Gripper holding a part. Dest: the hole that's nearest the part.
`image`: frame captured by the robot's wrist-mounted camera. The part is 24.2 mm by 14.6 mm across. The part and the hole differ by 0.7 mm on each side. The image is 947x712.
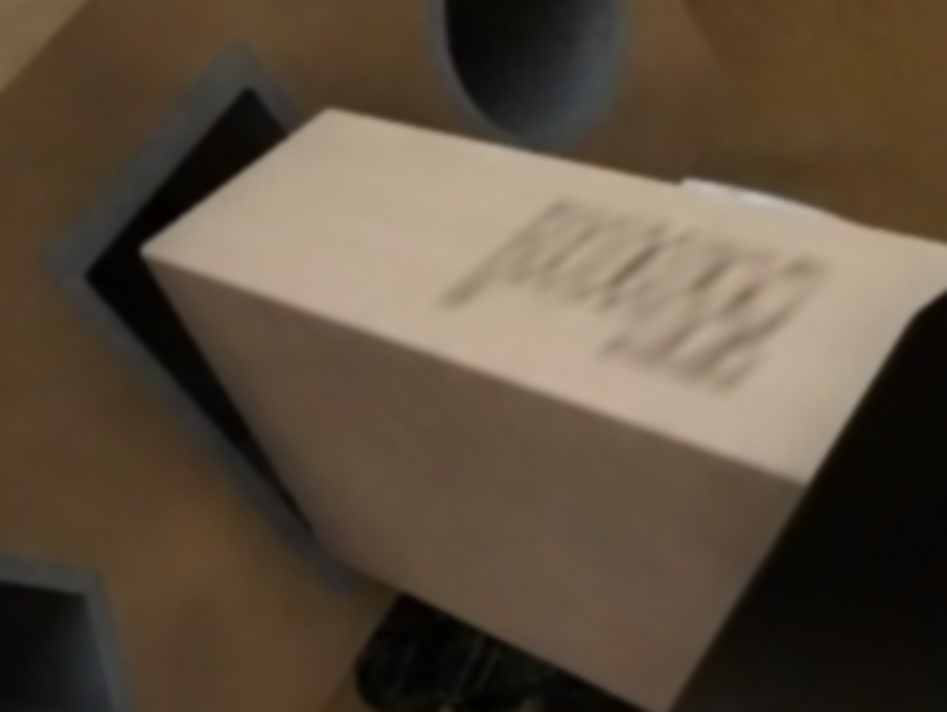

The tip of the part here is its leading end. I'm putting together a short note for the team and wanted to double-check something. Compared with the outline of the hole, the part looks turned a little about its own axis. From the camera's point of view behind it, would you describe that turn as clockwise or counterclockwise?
Clockwise
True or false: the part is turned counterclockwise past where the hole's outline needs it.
False
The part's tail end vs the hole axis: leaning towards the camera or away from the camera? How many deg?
7° towards
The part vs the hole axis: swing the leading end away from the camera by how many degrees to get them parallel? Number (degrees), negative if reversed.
-7
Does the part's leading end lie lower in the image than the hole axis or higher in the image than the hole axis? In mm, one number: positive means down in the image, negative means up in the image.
0
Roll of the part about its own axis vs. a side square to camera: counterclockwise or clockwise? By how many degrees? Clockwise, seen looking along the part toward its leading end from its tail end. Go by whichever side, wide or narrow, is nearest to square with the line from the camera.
35° clockwise
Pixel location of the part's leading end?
(328, 335)
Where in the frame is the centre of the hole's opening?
(292, 327)
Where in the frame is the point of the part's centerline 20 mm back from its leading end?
(520, 404)
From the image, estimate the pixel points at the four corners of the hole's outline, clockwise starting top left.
(248, 83), (471, 370), (335, 560), (81, 276)
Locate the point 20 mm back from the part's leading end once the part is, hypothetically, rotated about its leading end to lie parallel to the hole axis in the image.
(561, 347)
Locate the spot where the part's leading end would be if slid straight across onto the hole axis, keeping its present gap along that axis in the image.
(321, 328)
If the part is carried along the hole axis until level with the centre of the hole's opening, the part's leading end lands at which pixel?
(299, 333)
